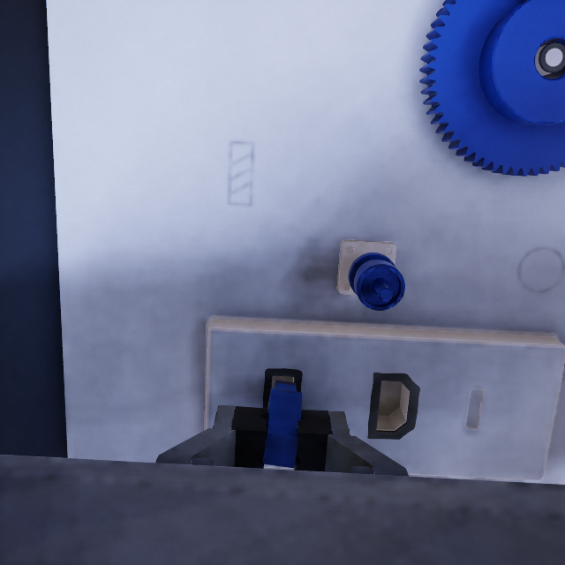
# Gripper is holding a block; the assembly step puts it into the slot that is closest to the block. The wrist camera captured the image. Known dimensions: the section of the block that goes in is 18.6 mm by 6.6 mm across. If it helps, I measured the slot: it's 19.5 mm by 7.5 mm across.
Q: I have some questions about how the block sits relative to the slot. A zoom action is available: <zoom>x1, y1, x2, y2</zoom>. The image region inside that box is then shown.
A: <zoom>230, 370, 350, 490</zoom>
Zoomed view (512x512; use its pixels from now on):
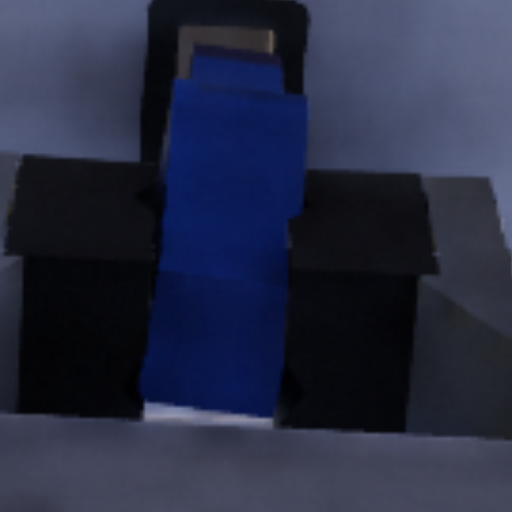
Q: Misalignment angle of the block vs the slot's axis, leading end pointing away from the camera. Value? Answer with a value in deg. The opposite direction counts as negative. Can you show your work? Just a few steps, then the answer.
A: If it were straight, the block would be seen about 27° from end-on
It's seen about 27° from end-on
Its rear end leans 27 - 27 = 0°
Answer: 0
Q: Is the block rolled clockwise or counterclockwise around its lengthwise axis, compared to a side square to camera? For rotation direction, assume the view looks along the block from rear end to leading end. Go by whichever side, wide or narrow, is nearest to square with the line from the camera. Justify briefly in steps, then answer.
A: Across its leading end, its midline runs from [175, 153] to [261, 165]
Square to the camera, that would run from [174, 159] to [262, 159]
So it's rolled about 9° clockwise
Answer: clockwise
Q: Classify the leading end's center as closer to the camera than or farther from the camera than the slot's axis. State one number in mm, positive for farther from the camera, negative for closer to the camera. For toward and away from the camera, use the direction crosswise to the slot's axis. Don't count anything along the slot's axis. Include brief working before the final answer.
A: Leading end at [218, 159], slot at [220, 142]
Gap along the axis ≈ 4.3 mm
Pushed straight in, it lands at [218, 133]
Its miss has a component of 8.3 px closer to the camera
Scale that way ≈ 11.82 px/mm
Offset = 8.3 / 11.82 = 0.7 mm
Answer: -0.7
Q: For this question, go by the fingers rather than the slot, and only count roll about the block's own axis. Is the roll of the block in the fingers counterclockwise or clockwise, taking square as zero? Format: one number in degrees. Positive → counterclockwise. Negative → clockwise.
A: -5
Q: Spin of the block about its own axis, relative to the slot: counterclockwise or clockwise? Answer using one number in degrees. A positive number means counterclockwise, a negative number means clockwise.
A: -6
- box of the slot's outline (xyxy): [166, 23, 276, 257]
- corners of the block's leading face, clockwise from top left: [193, 41], [281, 54], [242, 273], [157, 261]
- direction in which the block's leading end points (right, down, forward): [0.00, -0.25, 0.97]
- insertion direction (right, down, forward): [0.00, -0.24, 0.97]
